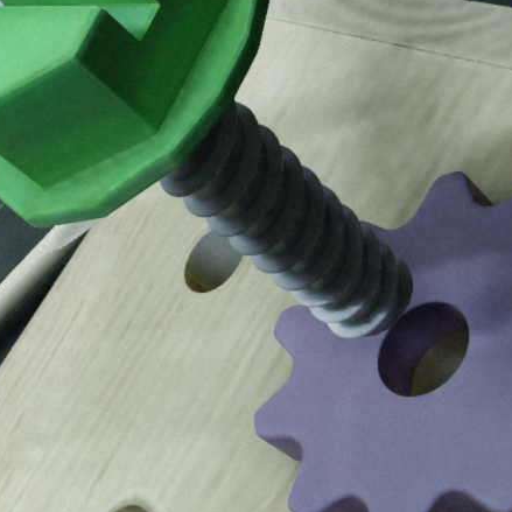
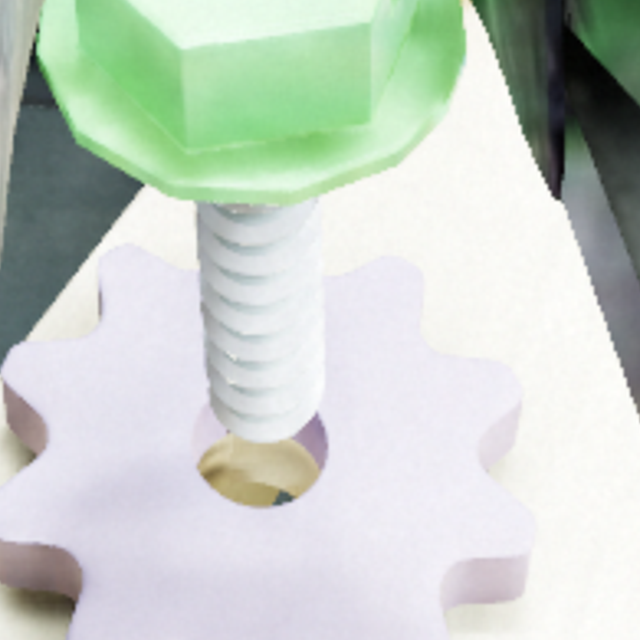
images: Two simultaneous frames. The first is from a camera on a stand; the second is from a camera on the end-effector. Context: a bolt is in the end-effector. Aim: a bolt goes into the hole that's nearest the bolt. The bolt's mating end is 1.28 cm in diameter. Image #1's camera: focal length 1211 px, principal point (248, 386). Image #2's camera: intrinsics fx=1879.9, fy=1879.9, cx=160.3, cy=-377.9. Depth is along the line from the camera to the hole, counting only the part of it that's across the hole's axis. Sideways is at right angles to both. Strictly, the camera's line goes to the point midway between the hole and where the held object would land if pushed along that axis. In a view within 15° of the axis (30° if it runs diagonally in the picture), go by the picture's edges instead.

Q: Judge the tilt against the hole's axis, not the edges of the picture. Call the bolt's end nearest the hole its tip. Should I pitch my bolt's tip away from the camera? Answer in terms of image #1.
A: No.
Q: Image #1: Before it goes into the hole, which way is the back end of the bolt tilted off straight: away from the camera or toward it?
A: The back end is tilted 2° toward the camera.
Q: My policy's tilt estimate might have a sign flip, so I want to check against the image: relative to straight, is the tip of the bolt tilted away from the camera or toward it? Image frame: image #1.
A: The tip is tilted away from the camera.
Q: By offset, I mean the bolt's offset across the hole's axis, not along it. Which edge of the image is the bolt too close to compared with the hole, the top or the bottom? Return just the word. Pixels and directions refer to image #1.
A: top
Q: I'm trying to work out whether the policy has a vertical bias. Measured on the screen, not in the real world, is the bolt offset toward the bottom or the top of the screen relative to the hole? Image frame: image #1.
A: Top
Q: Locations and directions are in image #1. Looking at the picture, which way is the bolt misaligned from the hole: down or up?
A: Up
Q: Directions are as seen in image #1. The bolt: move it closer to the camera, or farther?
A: Closer
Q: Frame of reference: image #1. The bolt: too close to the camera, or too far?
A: Too far
